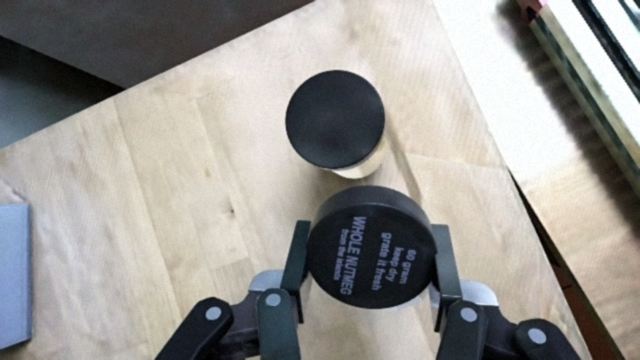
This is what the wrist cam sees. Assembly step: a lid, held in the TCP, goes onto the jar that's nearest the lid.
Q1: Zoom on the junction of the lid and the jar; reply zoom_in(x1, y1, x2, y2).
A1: zoom_in(280, 90, 520, 330)
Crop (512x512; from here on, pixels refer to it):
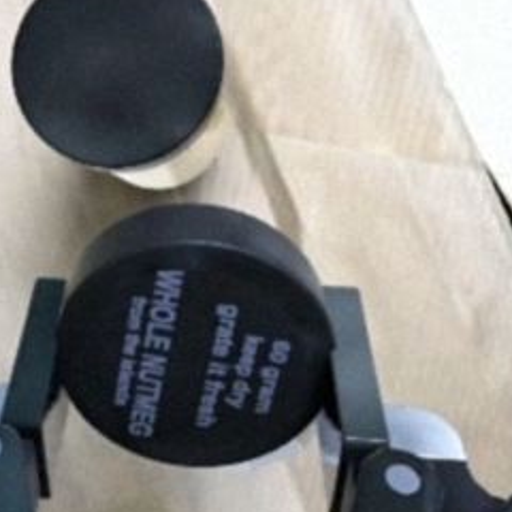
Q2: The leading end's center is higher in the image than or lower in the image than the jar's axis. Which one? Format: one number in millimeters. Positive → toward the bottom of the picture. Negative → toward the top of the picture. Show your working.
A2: Leading end at (192, 319), jar at (233, 364)
Gap along the axis ≈ 18.8 mm
Pushed straight on, it lands at (198, 312)
Its miss has a component of 51.4 px toward the top of the picture
Scale that way ≈ 4.76 px/mm
Offset = 51.4 / 4.76 = 10.8 mm
Answer: -10.8
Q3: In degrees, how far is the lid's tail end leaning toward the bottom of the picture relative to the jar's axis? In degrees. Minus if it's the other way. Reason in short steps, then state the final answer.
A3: Leading end at (192, 319)
10 mm back along its center line: (192, 351)
If it were straight, that would be at (188, 323)
The difference has a component of 28.4 px toward the bottom of the picture
At about 5.58 px/mm, that's 28.4 / 5.58 = 5.1 mm
Its tail end leans asin(5.1 / 10) = 31° that way, so its leading end points toward the top of the picture
Answer: 31
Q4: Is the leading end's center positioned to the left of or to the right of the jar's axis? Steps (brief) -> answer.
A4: Leading end at (192, 319), jar at (233, 364)
Gap along the axis ≈ 18.8 mm
Pushed straight on, it lands at (198, 312)
Its miss has a component of 34.5 px left
Scale that way ≈ 4.77 px/mm
Offset = 34.5 / 4.77 = 7.2 mm
Answer: Left
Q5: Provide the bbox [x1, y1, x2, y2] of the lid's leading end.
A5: [63, 202, 327, 421]
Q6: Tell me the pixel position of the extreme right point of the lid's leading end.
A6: (328, 317)
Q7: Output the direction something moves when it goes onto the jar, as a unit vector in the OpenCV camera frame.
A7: [0.19, 0.06, 0.98]
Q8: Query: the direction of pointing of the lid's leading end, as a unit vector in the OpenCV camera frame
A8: [0.11, -0.45, 0.89]
